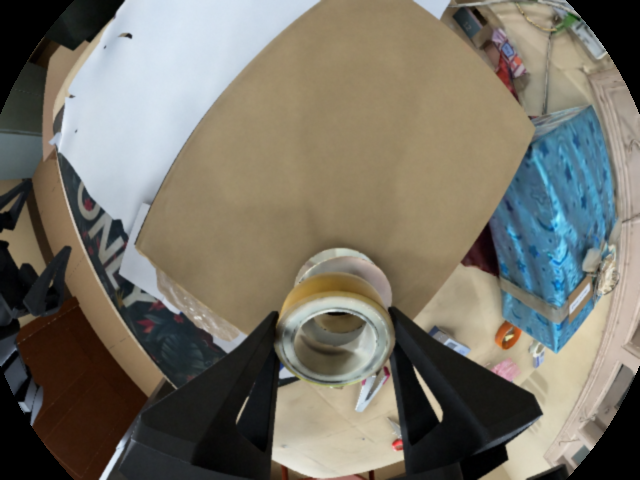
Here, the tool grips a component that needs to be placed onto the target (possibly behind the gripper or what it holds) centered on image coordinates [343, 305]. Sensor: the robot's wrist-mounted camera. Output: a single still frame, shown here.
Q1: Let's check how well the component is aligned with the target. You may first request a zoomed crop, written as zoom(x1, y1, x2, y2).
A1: zoom(230, 210, 420, 400)
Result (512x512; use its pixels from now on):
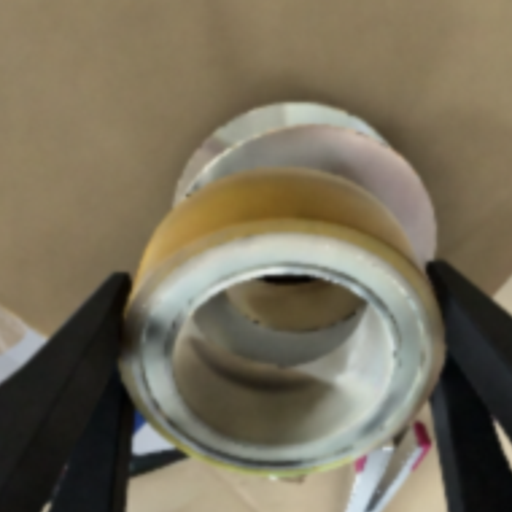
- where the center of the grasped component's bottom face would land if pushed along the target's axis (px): [275, 276]
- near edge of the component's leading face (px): [246, 168]
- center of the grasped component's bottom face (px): [278, 295]
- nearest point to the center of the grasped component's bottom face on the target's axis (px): [310, 275]
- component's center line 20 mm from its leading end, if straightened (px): [290, 358]
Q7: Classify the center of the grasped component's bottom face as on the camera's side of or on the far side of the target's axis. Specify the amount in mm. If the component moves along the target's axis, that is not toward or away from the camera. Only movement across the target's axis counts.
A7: far side, 2.6 mm
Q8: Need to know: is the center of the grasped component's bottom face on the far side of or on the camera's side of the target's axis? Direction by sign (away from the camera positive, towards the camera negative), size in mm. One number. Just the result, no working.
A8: +2.6
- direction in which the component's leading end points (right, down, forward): [0.02, -0.20, 0.98]
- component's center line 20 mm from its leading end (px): [283, 358]
